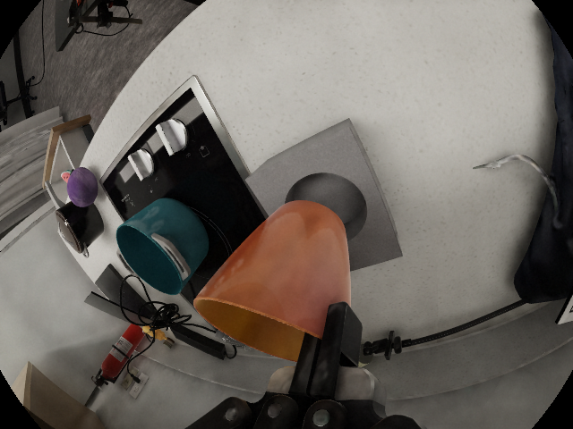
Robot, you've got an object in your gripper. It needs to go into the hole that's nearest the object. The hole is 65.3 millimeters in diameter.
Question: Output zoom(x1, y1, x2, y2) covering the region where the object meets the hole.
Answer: zoom(160, 80, 420, 340)
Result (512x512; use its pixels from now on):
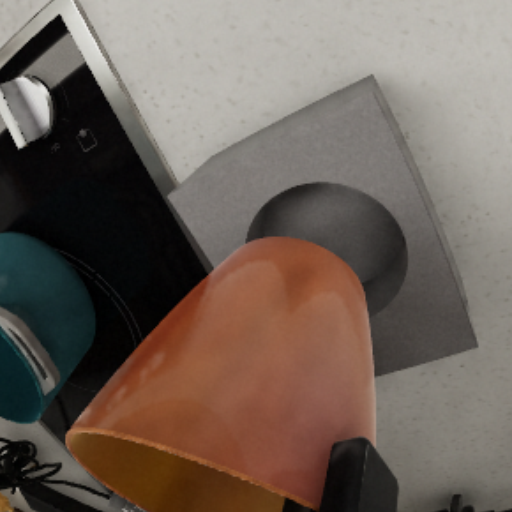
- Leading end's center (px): [293, 292]
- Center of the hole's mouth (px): [325, 260]
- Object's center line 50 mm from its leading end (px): [245, 418]
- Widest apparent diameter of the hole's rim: 164 px
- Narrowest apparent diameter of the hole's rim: 142 px
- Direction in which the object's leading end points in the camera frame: [0.32, -0.65, 0.68]
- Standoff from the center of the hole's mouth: 27.5 mm
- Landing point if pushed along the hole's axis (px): [305, 254]
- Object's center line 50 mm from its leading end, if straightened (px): [258, 401]
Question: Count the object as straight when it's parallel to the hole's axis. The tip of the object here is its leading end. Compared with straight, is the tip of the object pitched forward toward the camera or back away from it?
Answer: The tip is pitched forward toward the camera.
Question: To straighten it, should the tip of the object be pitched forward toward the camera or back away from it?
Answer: The tip should be pitched back away from the camera.
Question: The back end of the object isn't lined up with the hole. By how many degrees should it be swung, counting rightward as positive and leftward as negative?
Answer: +3°
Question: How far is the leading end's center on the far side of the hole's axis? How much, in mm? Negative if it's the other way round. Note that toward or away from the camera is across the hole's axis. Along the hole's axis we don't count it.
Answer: -0.6
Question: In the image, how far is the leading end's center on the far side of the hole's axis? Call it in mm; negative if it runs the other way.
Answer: -0.6
